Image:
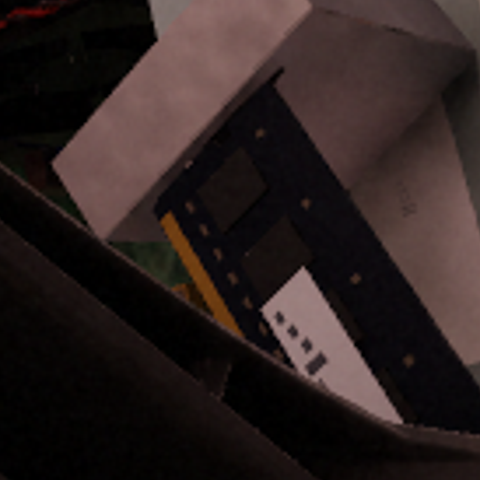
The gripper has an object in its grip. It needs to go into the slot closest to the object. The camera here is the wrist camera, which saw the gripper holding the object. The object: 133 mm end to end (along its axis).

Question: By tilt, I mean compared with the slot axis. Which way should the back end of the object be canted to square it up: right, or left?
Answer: It should be canted right.

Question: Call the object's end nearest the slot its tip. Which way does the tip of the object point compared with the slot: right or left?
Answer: Right

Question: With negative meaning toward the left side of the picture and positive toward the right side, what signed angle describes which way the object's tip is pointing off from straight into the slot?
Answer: +3°

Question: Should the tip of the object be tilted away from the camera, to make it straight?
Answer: No

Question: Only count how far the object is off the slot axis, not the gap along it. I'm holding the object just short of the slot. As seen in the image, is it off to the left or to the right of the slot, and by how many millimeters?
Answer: To the left, 2.7 mm

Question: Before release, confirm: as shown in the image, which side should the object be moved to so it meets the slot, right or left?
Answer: Right

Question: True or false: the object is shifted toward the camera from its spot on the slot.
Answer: True

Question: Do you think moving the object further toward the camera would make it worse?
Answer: Yes

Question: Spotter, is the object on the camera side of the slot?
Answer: Yes
